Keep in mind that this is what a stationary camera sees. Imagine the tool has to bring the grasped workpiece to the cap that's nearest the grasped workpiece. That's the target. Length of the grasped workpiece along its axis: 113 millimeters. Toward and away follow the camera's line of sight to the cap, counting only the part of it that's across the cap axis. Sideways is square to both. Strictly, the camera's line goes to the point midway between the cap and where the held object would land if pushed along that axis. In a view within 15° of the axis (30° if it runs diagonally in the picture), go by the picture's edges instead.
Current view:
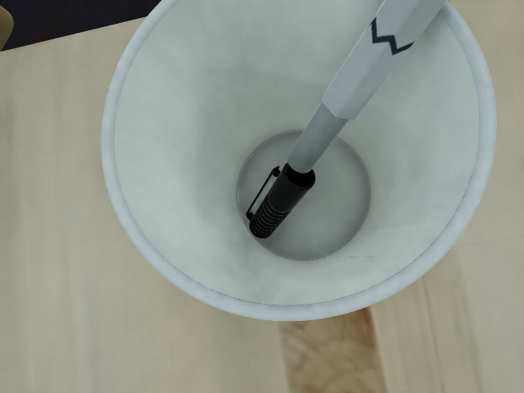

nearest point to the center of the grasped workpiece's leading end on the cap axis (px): (310, 159)
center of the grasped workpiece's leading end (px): (299, 161)
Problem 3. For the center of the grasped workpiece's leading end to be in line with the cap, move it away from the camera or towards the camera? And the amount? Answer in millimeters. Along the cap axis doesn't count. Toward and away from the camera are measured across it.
away, 4 mm
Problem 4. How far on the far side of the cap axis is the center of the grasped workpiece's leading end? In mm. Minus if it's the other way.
-4
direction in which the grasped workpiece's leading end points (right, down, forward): [-0.34, 0.52, 0.78]
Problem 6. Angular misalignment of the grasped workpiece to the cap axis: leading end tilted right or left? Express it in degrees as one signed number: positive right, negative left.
0
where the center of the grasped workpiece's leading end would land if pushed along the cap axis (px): (289, 176)
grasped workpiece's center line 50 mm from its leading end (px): (390, 33)
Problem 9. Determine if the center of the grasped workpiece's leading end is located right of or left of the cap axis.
left
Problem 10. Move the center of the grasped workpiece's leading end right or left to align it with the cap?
right
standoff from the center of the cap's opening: 10 mm
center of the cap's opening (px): (299, 174)
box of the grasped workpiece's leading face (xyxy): [287, 151, 312, 173]
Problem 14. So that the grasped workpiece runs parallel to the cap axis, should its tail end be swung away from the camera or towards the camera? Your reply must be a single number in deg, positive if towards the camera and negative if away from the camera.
4
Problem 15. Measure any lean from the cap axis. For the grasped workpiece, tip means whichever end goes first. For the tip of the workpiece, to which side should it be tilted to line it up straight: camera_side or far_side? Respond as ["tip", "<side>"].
["tip", "far_side"]
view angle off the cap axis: 40°
